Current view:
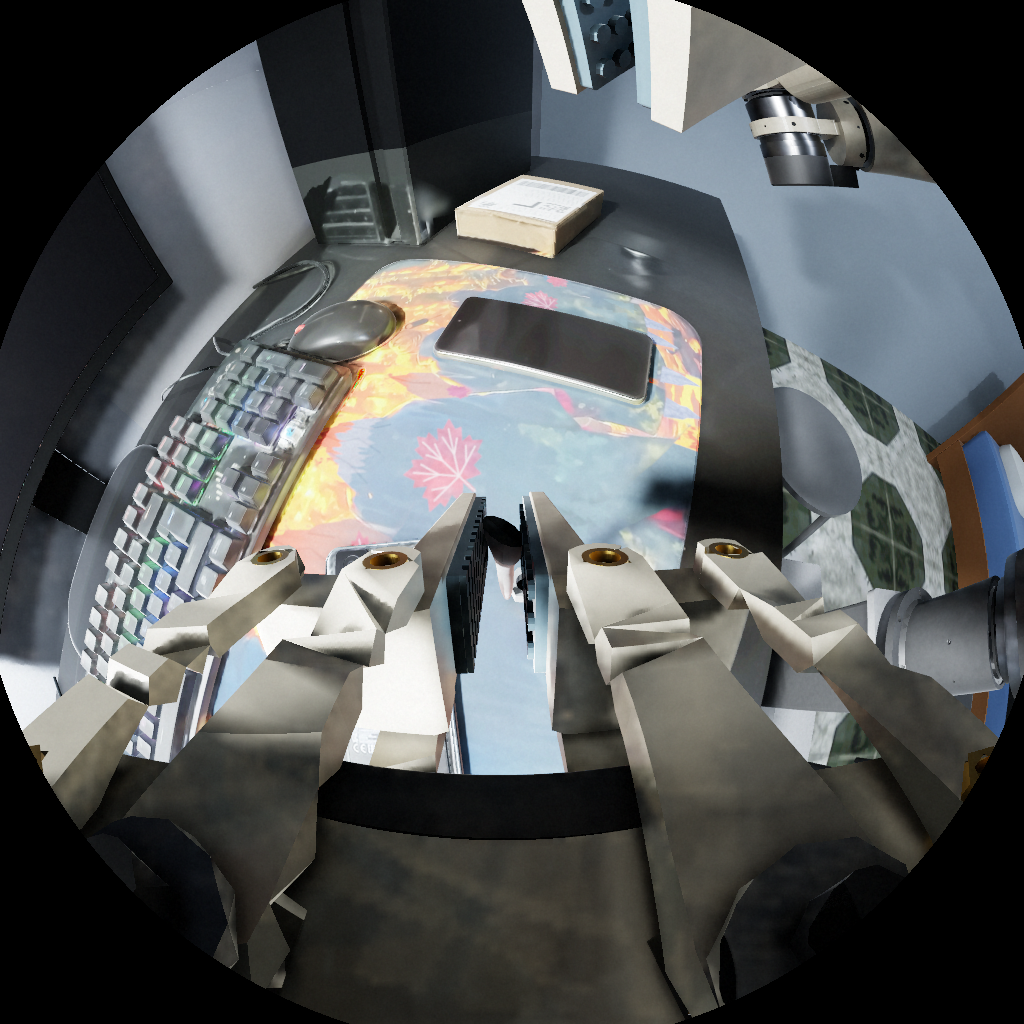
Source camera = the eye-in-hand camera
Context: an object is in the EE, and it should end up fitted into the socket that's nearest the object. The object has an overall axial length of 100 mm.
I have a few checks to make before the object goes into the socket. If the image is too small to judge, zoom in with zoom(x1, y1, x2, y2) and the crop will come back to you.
zoom(460, 540, 560, 640)
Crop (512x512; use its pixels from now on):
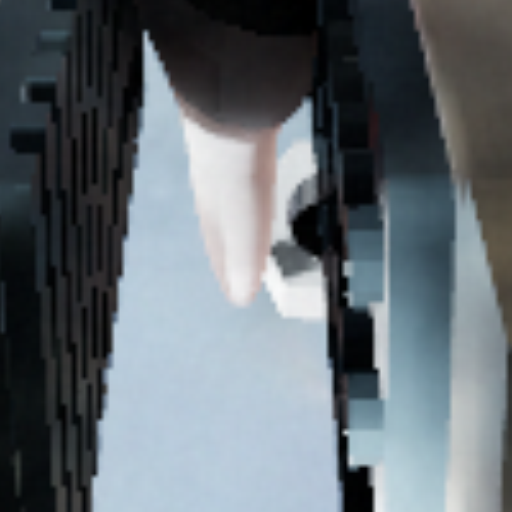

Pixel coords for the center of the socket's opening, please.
(333, 214)

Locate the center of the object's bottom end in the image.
(241, 287)

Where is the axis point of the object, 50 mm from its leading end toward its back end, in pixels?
(234, 180)

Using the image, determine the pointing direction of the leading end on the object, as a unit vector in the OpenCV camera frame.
[0.00, 0.37, 0.93]

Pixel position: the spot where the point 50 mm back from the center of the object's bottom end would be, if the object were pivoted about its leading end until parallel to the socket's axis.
(230, 177)

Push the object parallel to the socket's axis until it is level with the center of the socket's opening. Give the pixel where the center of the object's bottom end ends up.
(241, 288)

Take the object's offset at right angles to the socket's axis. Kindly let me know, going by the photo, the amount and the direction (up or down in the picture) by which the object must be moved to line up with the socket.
Up, 7 mm

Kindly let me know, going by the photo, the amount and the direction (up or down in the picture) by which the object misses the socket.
Down, 7 mm

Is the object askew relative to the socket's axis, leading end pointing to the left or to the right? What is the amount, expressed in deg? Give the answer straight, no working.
0°

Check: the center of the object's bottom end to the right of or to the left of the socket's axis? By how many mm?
left, 9 mm

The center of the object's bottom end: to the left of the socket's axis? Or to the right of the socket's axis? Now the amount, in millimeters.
left, 9 mm
